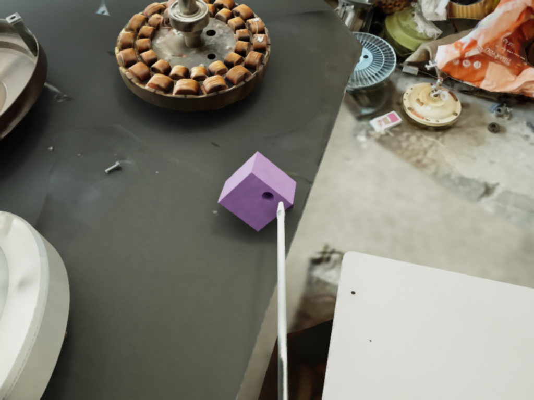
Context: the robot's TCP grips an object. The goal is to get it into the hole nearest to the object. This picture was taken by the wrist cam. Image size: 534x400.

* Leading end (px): (280, 203)
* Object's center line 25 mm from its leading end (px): (281, 226)
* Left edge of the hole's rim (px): (261, 195)
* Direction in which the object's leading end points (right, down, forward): [0.02, -0.61, 0.79]
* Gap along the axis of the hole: 8.8 mm
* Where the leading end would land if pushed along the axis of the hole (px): (282, 195)
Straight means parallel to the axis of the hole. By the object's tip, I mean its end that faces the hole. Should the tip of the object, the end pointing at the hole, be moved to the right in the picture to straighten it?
Yes
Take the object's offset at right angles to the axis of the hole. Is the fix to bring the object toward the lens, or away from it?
Away from the lens, 4.1 mm.
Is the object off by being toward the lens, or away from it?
Toward the lens, 4.1 mm.
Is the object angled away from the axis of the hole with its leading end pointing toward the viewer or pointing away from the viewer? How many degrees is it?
2 degrees away
